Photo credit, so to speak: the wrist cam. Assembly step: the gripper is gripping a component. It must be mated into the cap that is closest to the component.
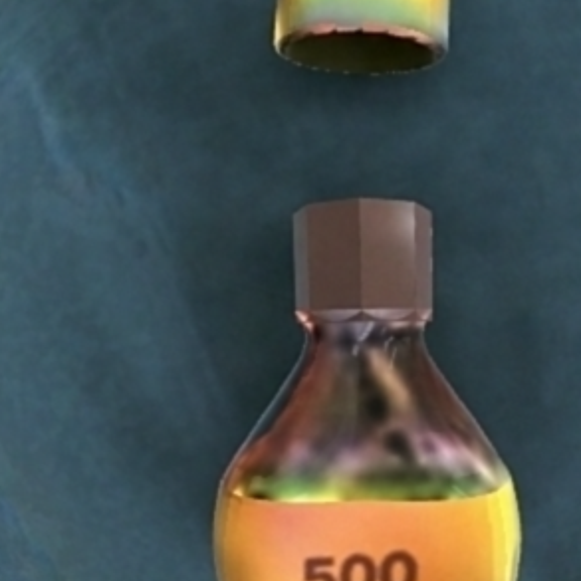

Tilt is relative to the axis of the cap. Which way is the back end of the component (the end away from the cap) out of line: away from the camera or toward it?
Toward it
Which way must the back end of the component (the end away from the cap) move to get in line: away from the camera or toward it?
Away from the camera
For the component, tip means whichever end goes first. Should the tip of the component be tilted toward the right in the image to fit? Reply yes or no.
yes
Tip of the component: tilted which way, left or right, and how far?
4° to the left
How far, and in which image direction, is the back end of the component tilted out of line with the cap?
4° to the right
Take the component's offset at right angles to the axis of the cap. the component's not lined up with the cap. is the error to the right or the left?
to the right
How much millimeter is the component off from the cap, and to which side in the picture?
1.6 mm to the right
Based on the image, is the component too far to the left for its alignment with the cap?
No
